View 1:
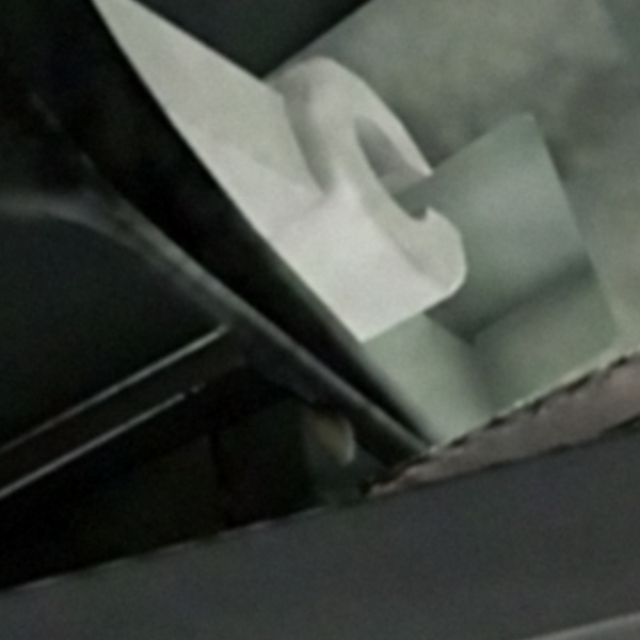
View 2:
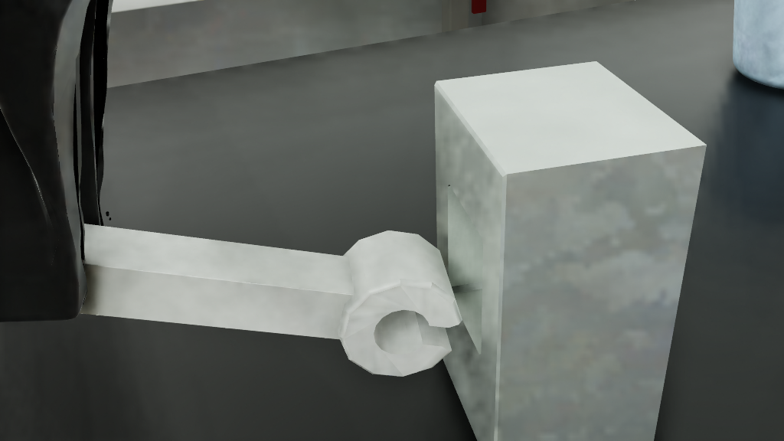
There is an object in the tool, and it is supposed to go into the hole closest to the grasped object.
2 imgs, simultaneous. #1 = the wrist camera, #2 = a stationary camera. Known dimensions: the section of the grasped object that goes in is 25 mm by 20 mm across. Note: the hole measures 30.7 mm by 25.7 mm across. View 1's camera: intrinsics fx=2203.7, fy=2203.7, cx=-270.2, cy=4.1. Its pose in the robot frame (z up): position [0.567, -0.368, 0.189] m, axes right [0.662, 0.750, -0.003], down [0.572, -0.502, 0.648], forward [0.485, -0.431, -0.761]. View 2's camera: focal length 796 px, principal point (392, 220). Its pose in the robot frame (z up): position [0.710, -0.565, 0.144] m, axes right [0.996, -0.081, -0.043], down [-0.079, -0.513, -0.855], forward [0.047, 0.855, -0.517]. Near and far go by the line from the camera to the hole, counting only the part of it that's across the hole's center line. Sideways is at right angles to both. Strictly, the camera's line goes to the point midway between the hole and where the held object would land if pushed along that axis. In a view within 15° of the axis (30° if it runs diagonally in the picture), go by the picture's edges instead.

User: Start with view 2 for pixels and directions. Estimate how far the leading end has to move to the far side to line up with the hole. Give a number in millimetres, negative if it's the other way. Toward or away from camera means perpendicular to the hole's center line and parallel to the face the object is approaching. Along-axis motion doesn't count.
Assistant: +1.8

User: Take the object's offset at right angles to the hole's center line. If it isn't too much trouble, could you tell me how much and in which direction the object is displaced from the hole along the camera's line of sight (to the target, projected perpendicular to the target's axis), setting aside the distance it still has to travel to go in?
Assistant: 1.8 mm toward the camera

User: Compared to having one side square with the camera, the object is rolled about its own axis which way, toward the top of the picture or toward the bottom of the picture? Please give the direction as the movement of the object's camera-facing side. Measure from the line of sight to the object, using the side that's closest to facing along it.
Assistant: Down

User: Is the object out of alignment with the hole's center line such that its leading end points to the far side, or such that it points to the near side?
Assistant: Far side

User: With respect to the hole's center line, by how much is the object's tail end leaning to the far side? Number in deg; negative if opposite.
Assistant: -6

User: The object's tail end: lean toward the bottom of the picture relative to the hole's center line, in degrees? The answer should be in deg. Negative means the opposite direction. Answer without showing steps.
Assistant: -16

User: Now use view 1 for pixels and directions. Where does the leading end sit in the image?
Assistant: (362, 253)

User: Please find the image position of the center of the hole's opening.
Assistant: (462, 286)

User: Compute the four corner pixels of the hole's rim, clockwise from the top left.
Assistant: (327, 240), (529, 105), (623, 340), (392, 476)

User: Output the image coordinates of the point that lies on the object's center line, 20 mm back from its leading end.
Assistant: (259, 194)

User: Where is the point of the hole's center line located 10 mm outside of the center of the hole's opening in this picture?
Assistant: (397, 239)

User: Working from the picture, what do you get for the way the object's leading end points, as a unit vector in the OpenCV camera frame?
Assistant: [0.67, 0.35, 0.65]

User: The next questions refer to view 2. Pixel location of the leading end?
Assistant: (448, 309)

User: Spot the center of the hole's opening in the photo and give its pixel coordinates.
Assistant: (464, 268)

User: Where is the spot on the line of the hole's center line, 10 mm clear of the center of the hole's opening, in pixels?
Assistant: (420, 275)

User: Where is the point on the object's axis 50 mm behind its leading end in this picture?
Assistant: (216, 283)

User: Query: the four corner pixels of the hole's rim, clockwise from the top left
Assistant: (447, 181), (483, 240), (480, 358), (448, 291)

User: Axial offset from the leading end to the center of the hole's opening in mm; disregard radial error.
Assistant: 5.4 mm

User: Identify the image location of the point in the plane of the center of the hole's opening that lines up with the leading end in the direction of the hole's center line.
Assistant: (472, 305)

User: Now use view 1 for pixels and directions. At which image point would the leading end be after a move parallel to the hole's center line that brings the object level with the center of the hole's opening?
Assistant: (396, 278)
